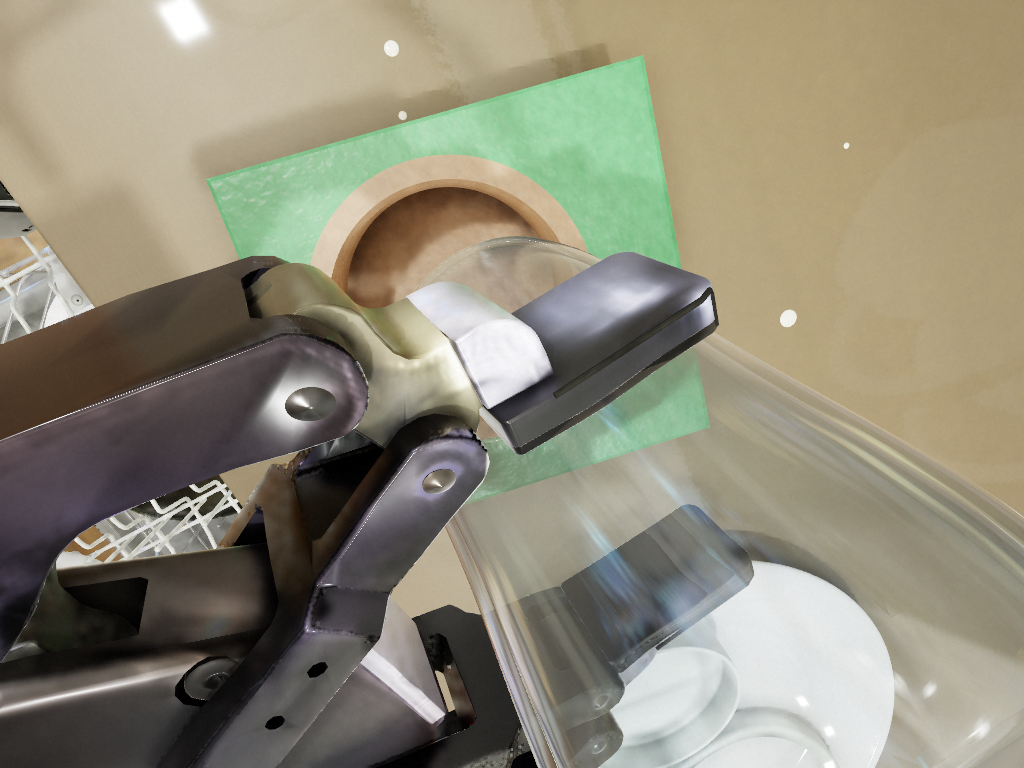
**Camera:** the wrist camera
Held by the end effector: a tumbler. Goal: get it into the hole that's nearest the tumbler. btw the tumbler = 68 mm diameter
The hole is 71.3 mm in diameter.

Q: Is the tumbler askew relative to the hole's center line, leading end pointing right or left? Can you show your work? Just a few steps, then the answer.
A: Leading end at [504, 348]
50 mm back along its center line: [593, 453]
If it were straight, that would be at [534, 404]
The difference has a component of 64.6 px right
At about 4.96 px/mm, that's 64.6 / 4.96 = 13.0 mm
Its rear end leans asin(13.0 / 50) = 15° that way, so its leading end points left
So: left
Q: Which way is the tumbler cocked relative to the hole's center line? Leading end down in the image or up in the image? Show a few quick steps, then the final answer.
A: Leading end at [504, 348]
50 mm back along its center line: [593, 453]
If it were straight, that would be at [534, 404]
The difference has a component of 57.8 px down in the image
At about 4.74 px/mm, that's 57.8 / 4.74 = 12.2 mm
Its rear end leans asin(12.2 / 50) = 14° that way, so its leading end points up in the image
So: up
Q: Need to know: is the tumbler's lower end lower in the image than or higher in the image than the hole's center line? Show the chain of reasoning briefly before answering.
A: Leading end at [504, 348], hole at [456, 309]
Gap along the axis ≈ 12.2 mm
Pushed straight in, it lands at [499, 339]
Its miss has a component of 31.4 px down in the image
Scale that way ≈ 3.36 px/mm
Offset = 31.4 / 3.36 = 9.3 mm
So: lower
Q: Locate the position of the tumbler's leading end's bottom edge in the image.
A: [494, 441]
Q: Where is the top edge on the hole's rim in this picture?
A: [452, 178]
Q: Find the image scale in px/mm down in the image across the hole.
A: 3.4
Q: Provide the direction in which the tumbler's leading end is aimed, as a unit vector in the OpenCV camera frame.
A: [-0.38, -0.48, 0.79]
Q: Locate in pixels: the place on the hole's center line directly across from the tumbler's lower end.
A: [457, 316]
